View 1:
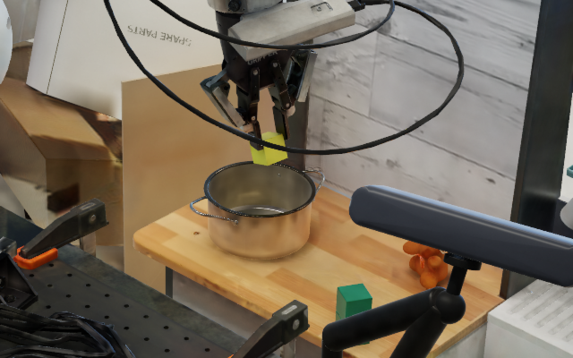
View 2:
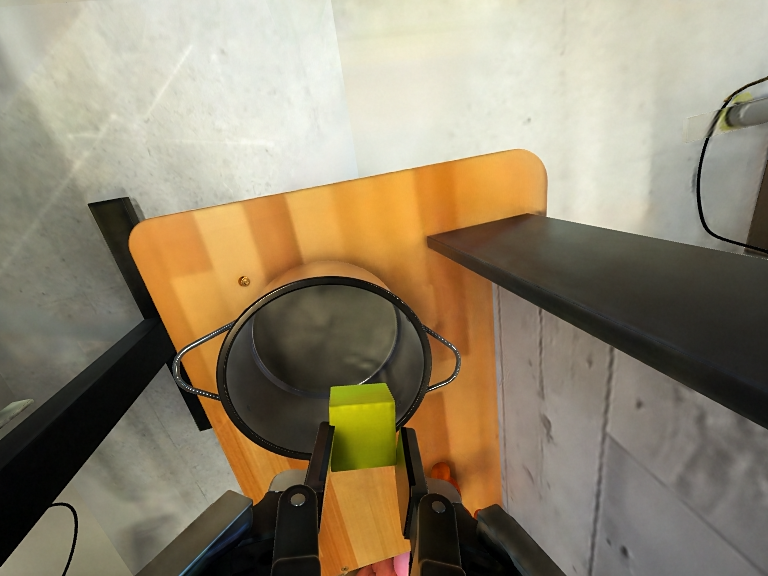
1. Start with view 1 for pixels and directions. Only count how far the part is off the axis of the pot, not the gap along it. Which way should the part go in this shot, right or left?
It should go left.

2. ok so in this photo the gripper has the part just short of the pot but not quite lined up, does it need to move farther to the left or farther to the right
farther to the left

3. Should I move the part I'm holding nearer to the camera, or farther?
I should move it nearer.

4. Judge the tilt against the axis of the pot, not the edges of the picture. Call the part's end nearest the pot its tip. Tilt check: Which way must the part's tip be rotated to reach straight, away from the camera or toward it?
The tip must be rotated 14° away from the camera.

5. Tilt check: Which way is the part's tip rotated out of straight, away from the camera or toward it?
The tip is rotated 14° toward the camera.

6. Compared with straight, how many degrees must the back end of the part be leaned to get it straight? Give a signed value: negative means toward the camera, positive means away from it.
-14°

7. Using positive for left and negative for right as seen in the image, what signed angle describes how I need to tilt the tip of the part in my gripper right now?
14°

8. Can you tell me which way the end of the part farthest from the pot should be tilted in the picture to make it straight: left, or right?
Right

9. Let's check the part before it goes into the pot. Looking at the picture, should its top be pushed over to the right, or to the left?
Right
